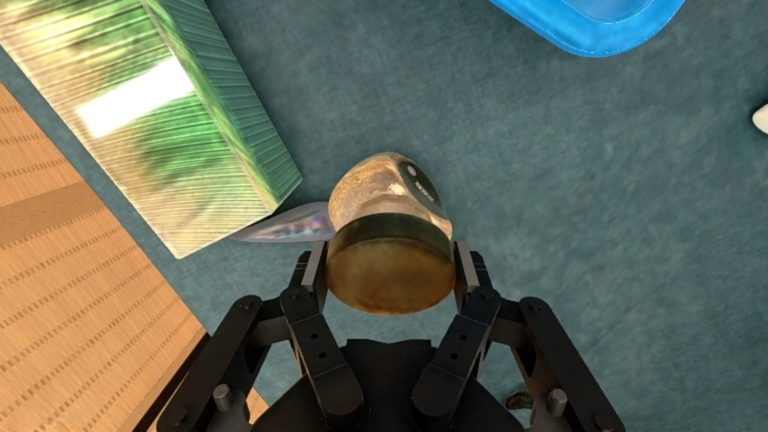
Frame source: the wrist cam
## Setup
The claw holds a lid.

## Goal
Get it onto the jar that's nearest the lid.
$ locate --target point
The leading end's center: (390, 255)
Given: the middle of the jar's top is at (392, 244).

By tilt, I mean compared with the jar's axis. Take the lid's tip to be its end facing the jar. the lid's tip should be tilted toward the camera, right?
no

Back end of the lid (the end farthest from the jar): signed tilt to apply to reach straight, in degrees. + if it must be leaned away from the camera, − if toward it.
-26°

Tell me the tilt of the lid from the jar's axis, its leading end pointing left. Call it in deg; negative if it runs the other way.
-1

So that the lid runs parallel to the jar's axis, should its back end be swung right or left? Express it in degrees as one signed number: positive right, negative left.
1

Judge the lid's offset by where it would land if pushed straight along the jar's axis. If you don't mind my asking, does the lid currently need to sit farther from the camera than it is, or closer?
farther

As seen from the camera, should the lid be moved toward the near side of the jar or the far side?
far
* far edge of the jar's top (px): (392, 284)
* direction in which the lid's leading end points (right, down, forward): [0.02, -0.71, 0.71]
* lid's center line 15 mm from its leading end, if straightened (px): (390, 268)
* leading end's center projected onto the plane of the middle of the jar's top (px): (390, 229)
